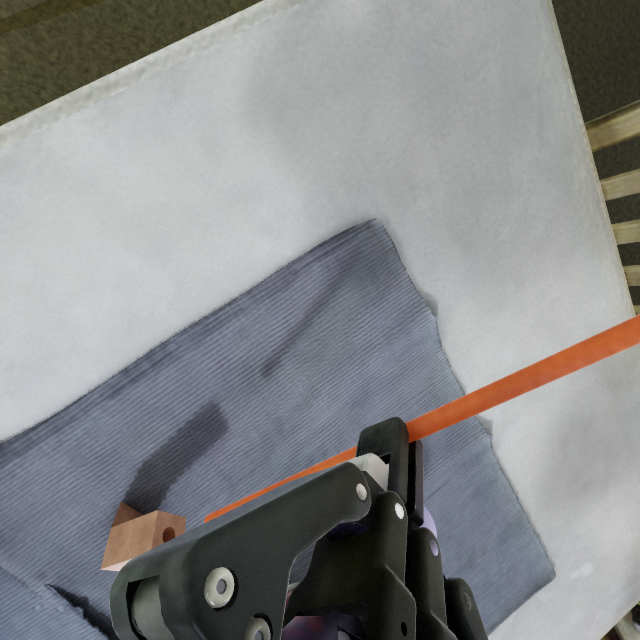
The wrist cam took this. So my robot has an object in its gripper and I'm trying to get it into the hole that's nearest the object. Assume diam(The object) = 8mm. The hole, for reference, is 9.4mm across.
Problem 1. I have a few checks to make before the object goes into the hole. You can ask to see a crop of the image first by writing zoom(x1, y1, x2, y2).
zoom(150, 460, 250, 560)
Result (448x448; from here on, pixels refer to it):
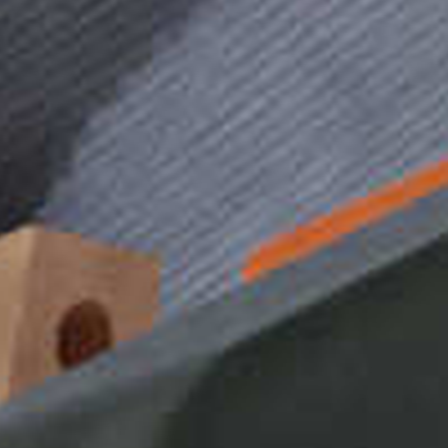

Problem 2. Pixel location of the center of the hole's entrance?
(85, 340)

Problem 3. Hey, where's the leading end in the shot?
(267, 278)

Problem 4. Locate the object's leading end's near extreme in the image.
(241, 288)

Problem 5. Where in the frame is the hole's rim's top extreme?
(80, 300)

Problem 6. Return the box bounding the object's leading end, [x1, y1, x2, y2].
[240, 243, 293, 315]

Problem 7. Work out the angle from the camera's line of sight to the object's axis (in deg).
39

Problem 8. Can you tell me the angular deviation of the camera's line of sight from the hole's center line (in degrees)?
44

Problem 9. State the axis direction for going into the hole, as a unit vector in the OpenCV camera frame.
[-0.87, 0.43, 0.26]

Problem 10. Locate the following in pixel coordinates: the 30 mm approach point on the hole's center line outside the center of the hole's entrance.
(265, 277)

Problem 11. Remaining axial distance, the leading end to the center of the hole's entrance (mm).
30.2 mm

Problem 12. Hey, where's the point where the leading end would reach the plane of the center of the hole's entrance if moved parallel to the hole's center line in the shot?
(85, 342)

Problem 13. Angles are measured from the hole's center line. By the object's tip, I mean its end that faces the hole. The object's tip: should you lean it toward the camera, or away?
toward

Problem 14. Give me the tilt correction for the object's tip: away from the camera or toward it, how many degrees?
Toward the camera, 10°
